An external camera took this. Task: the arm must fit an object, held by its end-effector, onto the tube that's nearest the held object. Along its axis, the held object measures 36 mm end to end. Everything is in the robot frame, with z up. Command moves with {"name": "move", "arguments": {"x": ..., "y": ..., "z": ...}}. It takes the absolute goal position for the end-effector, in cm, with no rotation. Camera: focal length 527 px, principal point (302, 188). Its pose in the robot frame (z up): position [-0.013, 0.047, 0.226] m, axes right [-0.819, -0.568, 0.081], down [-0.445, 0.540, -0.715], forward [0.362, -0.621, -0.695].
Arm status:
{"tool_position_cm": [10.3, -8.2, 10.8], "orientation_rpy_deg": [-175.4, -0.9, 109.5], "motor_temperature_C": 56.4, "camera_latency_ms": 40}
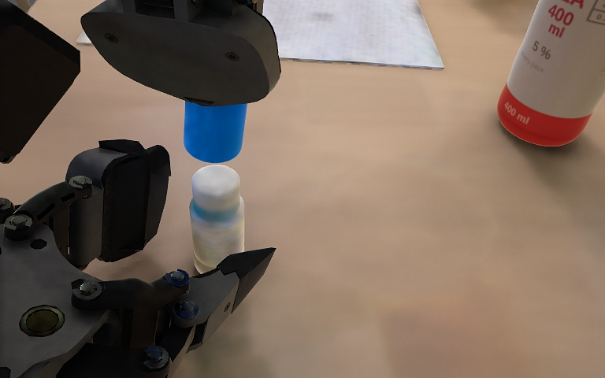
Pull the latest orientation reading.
[-175.4, -0.9, 109.5]
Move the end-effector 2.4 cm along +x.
{"name": "move", "arguments": {"x": 12.7, "y": -8.2, "z": 10.8}}
